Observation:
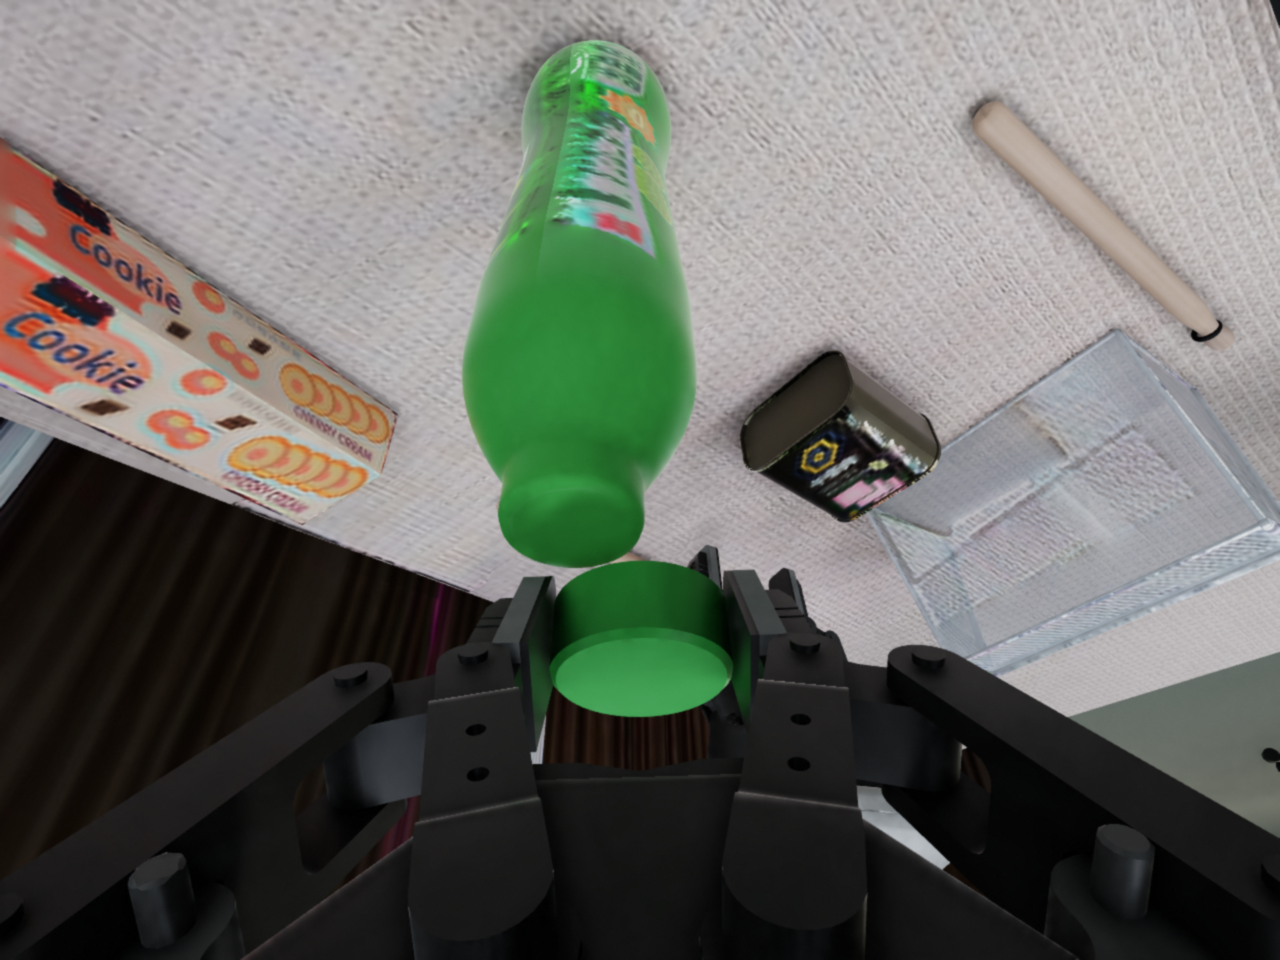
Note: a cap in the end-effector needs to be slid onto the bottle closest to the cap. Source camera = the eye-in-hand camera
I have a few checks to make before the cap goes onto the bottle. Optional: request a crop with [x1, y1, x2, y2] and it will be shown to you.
[360, 390, 770, 800]
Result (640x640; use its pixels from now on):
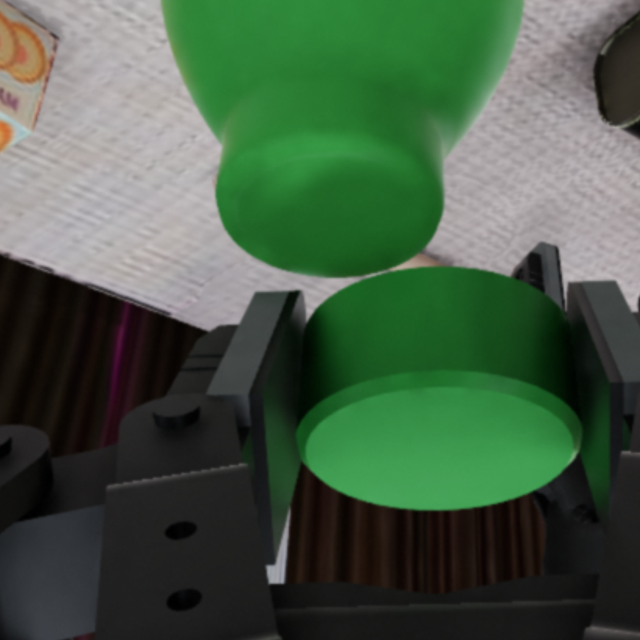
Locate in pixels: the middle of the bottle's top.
(329, 216)
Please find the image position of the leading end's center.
(437, 344)
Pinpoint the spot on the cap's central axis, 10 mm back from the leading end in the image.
(438, 405)
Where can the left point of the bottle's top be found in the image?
(216, 213)
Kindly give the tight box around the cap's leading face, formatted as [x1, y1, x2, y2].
[303, 266, 570, 409]
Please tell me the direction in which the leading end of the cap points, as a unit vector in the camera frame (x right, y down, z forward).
[-0.02, -0.74, 0.68]
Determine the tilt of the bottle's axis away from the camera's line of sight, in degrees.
52.7
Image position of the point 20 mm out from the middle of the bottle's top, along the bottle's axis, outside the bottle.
(321, 333)
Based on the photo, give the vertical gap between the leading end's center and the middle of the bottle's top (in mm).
13
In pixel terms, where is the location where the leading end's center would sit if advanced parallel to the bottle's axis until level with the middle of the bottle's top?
(436, 270)
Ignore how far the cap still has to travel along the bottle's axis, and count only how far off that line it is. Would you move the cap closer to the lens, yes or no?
Yes
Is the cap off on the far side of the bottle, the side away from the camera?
Yes
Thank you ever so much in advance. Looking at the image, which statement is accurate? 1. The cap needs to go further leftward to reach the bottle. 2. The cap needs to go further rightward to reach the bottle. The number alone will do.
1
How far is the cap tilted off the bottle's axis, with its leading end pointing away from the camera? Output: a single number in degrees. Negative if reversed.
1.0
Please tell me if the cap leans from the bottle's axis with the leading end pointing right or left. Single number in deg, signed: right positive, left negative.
-0.3
